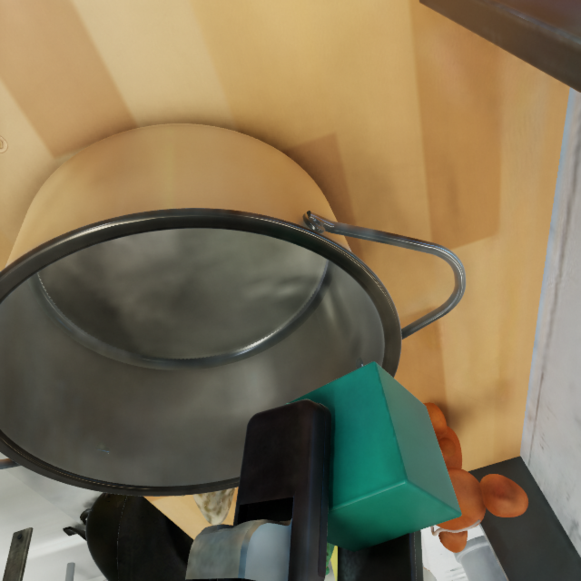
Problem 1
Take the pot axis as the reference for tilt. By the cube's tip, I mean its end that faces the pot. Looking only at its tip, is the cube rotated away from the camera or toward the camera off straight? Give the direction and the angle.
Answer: Toward the camera, 4°
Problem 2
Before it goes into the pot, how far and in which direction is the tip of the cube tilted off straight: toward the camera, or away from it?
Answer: 4° toward the camera
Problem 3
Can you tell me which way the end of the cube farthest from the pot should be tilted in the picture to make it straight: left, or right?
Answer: Right
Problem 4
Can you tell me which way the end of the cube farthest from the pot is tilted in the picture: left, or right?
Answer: Left
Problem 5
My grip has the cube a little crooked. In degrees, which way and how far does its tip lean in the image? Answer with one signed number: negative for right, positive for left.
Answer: -4°
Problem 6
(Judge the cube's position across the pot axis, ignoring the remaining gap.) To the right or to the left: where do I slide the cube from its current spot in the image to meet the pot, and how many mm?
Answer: To the left, 41.7 mm
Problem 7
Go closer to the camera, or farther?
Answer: Farther.
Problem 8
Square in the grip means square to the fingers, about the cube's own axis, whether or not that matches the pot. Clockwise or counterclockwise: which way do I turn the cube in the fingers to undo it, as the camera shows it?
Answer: counterclockwise
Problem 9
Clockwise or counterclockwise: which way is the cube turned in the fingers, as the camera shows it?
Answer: clockwise
